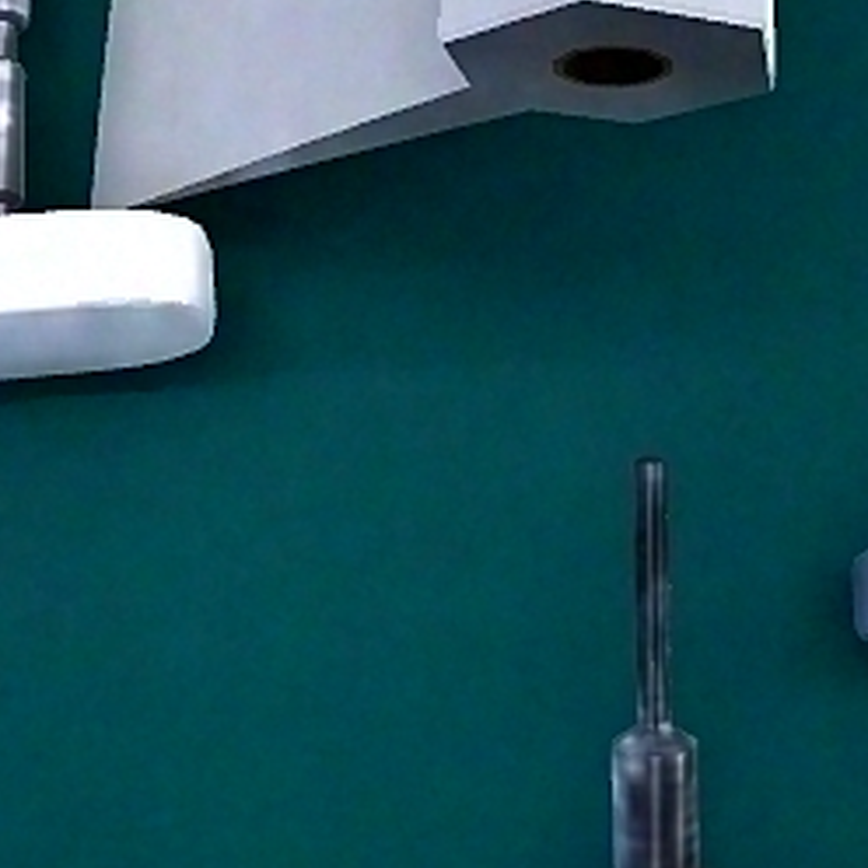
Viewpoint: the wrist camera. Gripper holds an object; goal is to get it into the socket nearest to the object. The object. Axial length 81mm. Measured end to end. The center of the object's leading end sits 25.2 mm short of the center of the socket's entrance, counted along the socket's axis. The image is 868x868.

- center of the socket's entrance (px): [612, 67]
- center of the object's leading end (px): [650, 455]
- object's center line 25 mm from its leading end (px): [656, 828]
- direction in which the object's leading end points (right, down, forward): [-0.01, -1.00, -0.10]
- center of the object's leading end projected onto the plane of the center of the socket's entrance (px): [651, 82]
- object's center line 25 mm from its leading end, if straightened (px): [651, 848]
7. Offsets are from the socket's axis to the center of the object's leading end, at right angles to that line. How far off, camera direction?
3 mm too far from the camera.
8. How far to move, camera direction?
3 mm toward the camera.
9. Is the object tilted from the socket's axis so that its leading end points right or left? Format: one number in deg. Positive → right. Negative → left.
-1
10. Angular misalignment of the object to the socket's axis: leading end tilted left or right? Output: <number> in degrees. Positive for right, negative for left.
-1
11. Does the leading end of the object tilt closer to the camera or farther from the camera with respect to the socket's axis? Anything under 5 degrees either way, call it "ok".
closer
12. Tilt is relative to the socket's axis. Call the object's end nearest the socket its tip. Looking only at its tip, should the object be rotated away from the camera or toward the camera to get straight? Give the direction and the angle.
Away from the camera, 13°
